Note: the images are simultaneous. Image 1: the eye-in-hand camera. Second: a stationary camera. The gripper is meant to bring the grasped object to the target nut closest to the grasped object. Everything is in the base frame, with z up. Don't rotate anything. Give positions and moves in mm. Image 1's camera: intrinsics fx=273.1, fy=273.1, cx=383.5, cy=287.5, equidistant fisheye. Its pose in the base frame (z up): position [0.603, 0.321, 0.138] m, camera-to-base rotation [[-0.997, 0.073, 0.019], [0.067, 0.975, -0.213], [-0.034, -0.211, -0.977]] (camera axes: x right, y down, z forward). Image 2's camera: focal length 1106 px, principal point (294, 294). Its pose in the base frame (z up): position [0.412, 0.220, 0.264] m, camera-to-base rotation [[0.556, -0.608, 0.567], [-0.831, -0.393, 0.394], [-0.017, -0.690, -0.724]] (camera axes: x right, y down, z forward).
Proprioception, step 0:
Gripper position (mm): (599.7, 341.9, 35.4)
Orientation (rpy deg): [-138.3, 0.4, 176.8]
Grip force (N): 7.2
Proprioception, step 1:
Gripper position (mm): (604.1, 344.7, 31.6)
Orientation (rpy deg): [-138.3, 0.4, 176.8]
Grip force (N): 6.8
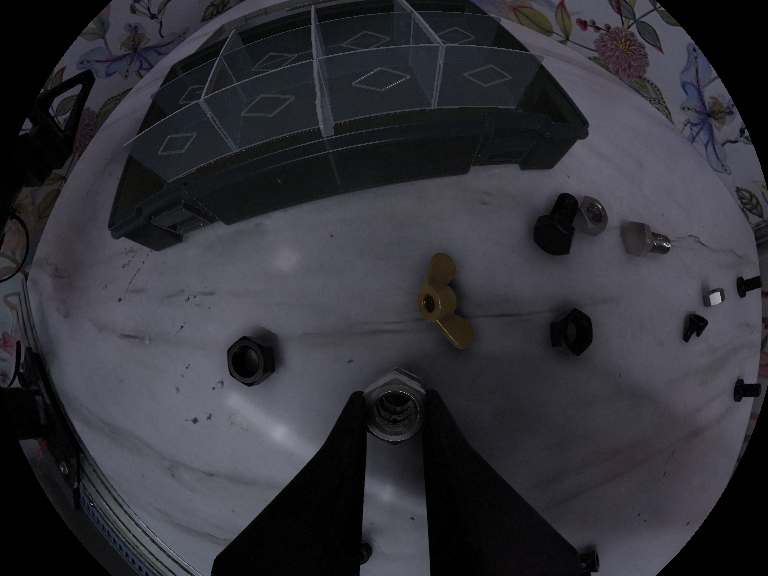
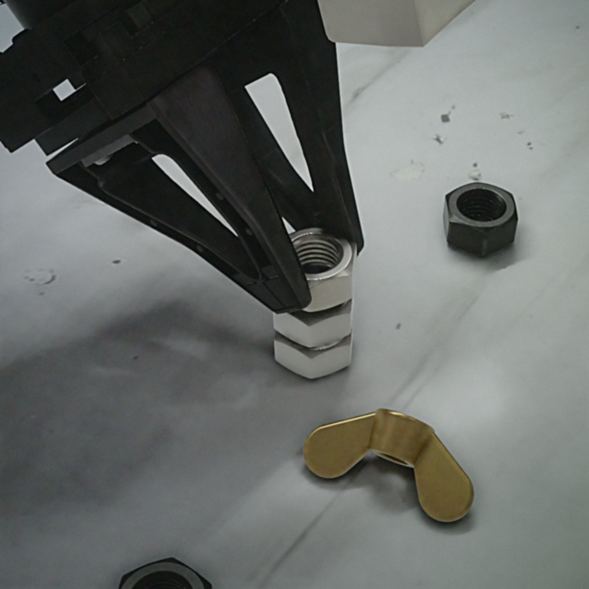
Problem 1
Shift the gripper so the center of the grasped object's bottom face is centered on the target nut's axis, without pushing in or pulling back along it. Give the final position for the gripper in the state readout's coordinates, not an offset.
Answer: (604.0, 345.1, 31.6)

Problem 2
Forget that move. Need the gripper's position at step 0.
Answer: (599.7, 341.9, 35.4)
